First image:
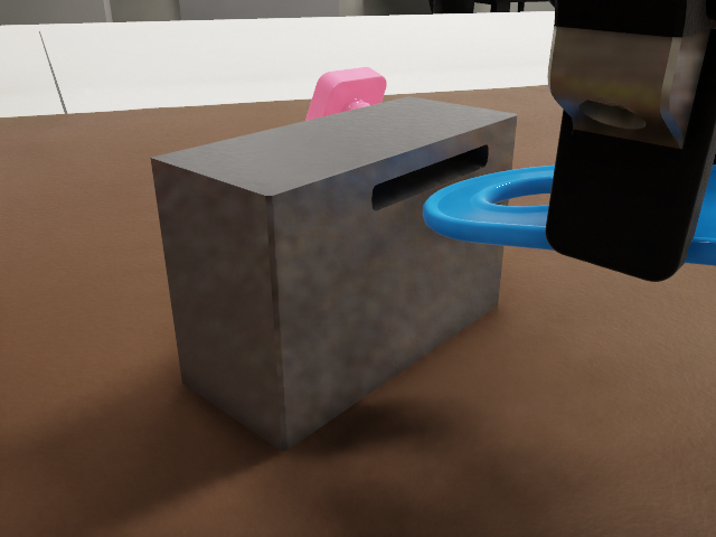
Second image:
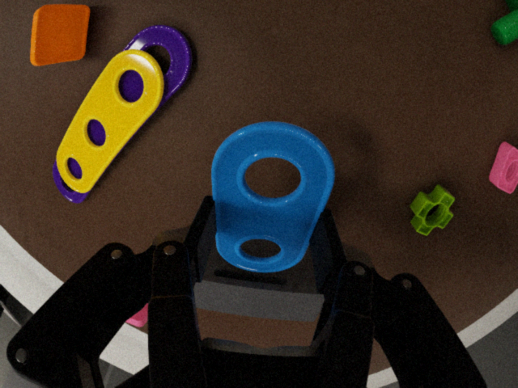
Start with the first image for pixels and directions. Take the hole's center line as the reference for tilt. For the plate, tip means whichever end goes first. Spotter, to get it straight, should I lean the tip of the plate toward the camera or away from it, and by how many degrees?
Toward the camera, 3.1°
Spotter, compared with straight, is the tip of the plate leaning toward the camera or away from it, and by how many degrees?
Away from the camera, 3.1°
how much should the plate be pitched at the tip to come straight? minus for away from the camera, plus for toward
+3.1°
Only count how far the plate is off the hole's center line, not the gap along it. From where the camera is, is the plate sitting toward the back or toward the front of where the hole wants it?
front
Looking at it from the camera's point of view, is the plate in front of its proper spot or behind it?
front
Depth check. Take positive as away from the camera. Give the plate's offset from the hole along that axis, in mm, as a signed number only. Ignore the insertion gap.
-2
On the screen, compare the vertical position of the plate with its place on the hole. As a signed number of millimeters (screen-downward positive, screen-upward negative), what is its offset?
+4 mm
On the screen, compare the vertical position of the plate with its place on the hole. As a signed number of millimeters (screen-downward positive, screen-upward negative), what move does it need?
-4 mm
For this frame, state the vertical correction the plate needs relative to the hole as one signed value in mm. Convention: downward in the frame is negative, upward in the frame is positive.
+4 mm
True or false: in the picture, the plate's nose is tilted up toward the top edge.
False
